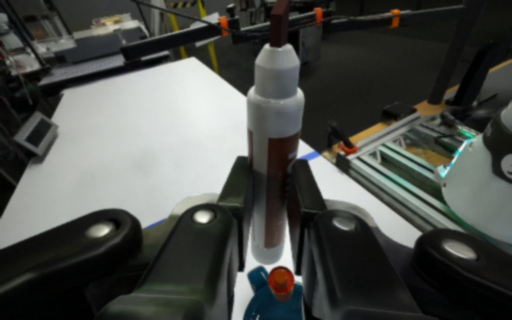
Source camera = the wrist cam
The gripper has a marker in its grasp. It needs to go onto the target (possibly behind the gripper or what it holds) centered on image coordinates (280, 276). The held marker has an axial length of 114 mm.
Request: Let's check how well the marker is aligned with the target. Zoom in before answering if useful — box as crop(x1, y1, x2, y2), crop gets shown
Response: crop(210, 210, 320, 320)
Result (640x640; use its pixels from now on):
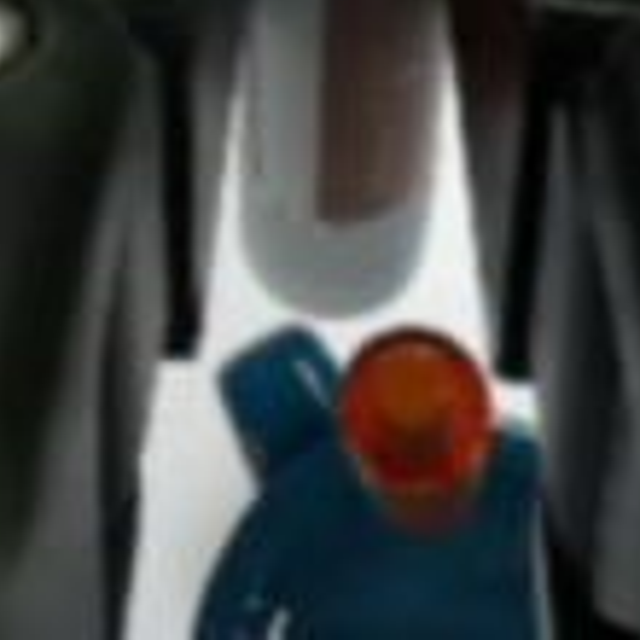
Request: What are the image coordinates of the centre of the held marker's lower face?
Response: [332, 227]
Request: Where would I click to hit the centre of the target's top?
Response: [409, 385]
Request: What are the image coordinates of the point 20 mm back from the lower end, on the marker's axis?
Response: [338, 110]
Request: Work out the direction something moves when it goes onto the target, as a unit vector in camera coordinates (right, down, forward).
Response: [0.13, 0.76, 0.64]
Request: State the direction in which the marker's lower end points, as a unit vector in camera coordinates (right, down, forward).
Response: [0.00, 0.76, 0.65]
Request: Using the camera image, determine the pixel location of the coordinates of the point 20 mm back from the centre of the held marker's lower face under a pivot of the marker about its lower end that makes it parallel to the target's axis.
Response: [309, 110]
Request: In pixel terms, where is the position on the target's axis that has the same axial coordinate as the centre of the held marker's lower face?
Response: [384, 203]
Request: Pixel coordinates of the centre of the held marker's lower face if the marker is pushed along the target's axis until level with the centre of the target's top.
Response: [367, 405]
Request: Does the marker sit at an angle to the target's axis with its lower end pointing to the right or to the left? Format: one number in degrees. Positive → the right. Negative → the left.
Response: -7
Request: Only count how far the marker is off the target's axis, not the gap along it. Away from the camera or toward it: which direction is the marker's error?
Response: Toward the camera.
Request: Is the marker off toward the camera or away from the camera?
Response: toward the camera
